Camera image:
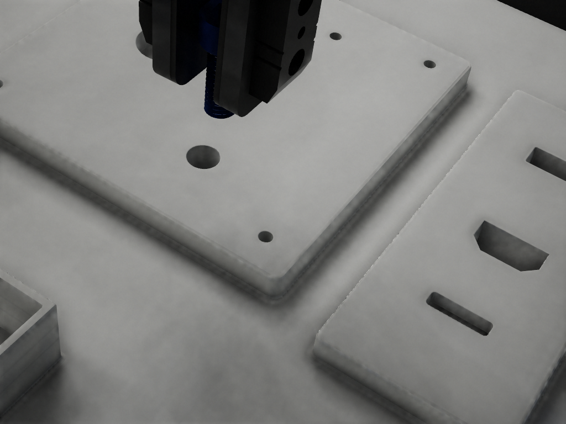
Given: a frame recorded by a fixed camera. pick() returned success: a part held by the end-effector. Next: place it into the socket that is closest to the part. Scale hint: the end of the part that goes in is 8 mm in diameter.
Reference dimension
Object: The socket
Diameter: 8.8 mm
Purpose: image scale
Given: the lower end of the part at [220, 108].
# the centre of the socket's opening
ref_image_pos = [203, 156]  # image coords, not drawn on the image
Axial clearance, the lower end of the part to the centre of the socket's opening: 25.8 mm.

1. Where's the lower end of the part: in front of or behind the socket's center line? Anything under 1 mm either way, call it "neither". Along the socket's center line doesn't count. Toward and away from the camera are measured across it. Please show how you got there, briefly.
Leading end at [220, 108], socket at [203, 156]
Gap along the axis ≈ 25.8 mm
Pushed straight in, it lands at [214, 183]
Its miss has a component of 25.3 px toward the viewer
Scale that way ≈ 2.66 px/mm
Offset = 25.3 / 2.66 = 9.5 mm
So: In front

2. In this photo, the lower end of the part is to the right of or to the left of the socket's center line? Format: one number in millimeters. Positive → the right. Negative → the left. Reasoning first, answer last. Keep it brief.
Leading end at [220, 108], socket at [203, 156]
Gap along the axis ≈ 25.8 mm
Pushed straight in, it lands at [214, 183]
Its miss has a component of 13.0 px to the right
Scale that way ≈ 3.8 px/mm
Offset = 13.0 / 3.8 = 3.4 mm
So: 3.4

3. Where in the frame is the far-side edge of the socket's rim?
[204, 145]

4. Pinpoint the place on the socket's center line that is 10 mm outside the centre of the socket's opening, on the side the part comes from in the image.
[205, 129]

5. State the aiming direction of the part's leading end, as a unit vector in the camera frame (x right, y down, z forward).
[-0.10, 0.69, 0.72]
